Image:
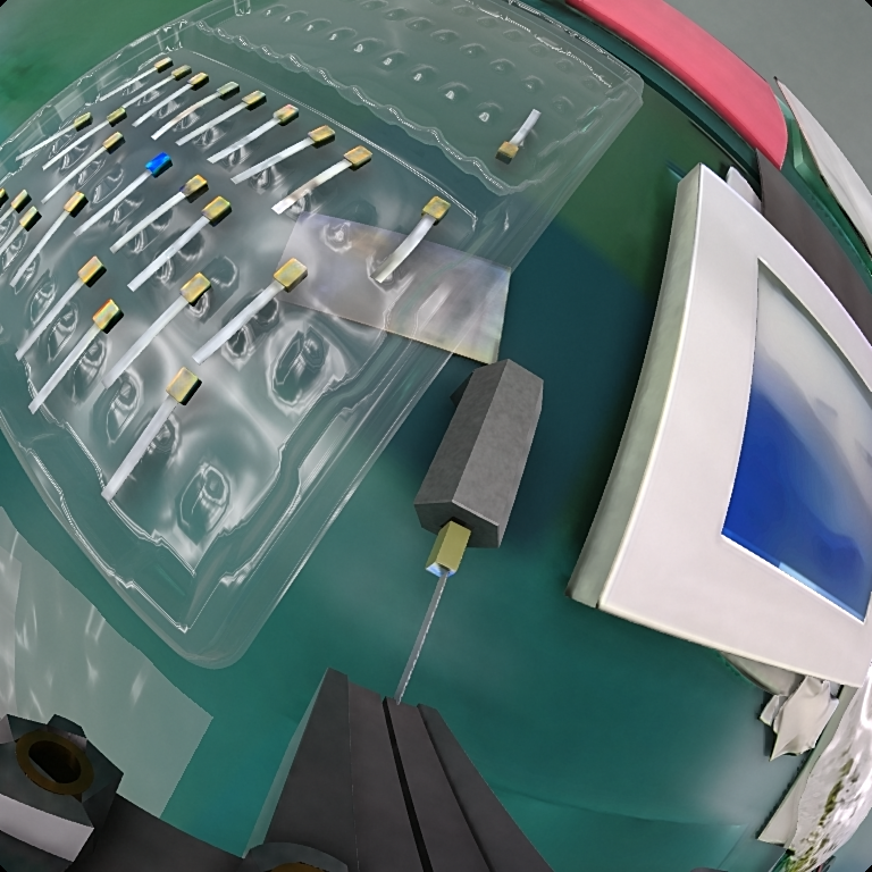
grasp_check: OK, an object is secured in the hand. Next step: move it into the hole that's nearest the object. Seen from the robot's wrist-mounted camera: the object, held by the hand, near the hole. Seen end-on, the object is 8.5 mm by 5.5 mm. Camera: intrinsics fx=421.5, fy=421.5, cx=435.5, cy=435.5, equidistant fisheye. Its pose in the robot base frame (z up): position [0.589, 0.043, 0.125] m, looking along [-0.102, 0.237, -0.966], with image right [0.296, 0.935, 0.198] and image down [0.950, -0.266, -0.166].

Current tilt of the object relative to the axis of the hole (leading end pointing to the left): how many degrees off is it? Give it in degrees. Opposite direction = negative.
1

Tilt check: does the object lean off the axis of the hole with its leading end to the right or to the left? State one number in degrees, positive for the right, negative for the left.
-1

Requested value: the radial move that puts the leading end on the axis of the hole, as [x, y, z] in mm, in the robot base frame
[1.1, -0.1, -2.3]
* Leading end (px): (455,530)
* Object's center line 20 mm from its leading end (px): (426,604)
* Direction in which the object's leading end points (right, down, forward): [0.34, -0.73, 0.60]

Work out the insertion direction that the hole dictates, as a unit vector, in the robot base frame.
[-0.66, 0.66, -0.35]
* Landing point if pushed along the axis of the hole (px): (458,523)
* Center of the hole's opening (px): (456,527)

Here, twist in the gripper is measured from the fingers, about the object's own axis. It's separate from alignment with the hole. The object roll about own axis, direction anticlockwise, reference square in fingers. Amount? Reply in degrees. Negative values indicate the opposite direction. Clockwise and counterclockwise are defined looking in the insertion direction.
1

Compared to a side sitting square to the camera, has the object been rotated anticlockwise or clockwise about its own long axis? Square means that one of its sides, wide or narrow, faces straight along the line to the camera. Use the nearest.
Clockwise
